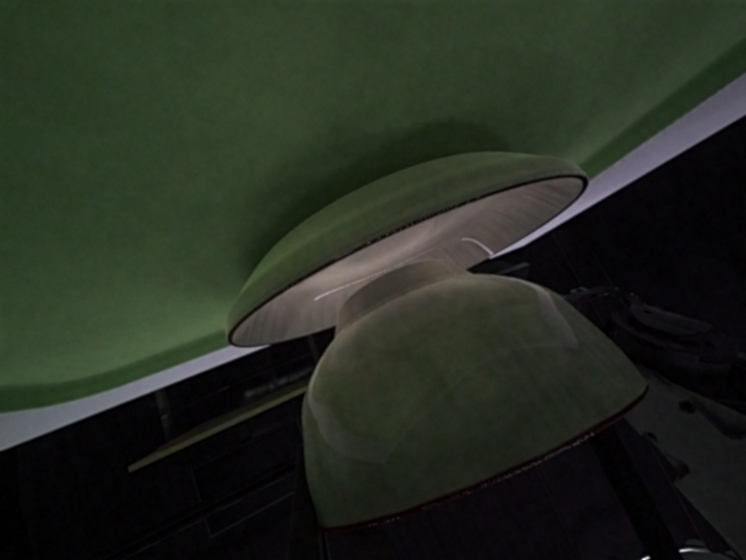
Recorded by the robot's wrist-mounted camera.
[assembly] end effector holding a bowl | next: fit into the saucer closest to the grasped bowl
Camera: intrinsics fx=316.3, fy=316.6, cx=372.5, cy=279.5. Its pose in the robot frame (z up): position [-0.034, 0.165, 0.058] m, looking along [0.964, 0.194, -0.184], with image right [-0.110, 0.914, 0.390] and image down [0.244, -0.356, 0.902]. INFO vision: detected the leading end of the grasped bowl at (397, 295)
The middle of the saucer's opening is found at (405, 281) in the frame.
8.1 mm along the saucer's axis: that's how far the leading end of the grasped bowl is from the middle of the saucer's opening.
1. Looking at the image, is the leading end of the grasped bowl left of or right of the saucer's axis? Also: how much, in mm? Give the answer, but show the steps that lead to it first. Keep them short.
Leading end at (397, 295), saucer at (405, 281)
Gap along the axis ≈ 8.1 mm
Pushed straight in, it lands at (390, 279)
Its miss has a component of 13.0 px left
Scale that way ≈ 2.02 px/mm
Offset = 13.0 / 2.02 = 6.4 mm
Answer: Left, 6.4 mm

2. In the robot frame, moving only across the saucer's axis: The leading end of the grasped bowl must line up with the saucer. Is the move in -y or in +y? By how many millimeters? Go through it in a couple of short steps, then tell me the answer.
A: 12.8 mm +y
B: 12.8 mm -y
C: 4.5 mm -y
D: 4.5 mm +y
Move right ≈ 6.4 mm, along [-0.27, 0.96, 0.00]
Move away from the camera ≈ 24.7 mm, along [0.96, 0.27, 0.00]
y: 6.4 × 0.96 + 24.7 × 0.27 = 12.8 mm
Answer: A

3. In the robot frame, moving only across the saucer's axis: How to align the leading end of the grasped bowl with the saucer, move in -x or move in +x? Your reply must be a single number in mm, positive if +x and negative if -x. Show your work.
Move right ≈ 6.4 mm, along [-0.27, 0.96, 0.00]
Move away from the camera ≈ 24.7 mm, along [0.96, 0.27, 0.00]
x: 6.4 × -0.27 + 24.7 × 0.96 = 22.0 mm
Answer: 22.0

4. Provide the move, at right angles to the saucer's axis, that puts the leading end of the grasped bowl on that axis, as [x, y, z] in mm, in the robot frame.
[22.1, 12.9, 0.0]

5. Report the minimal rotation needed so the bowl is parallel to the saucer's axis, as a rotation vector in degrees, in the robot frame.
[-3, 14, 0]

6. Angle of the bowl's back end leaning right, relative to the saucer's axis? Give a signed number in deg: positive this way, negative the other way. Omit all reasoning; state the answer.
1

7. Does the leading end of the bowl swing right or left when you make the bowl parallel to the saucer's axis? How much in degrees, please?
Right, 1°

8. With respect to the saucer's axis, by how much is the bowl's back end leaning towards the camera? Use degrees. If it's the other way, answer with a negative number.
14

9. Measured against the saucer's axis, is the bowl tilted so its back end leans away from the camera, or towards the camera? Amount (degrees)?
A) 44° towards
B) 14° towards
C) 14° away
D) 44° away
B

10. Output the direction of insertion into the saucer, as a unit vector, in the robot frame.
[0.00, 0.00, -1.00]
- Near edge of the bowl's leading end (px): (384, 271)
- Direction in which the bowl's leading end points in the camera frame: [-0.36, -0.83, 0.42]
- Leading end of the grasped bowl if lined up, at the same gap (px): (411, 294)
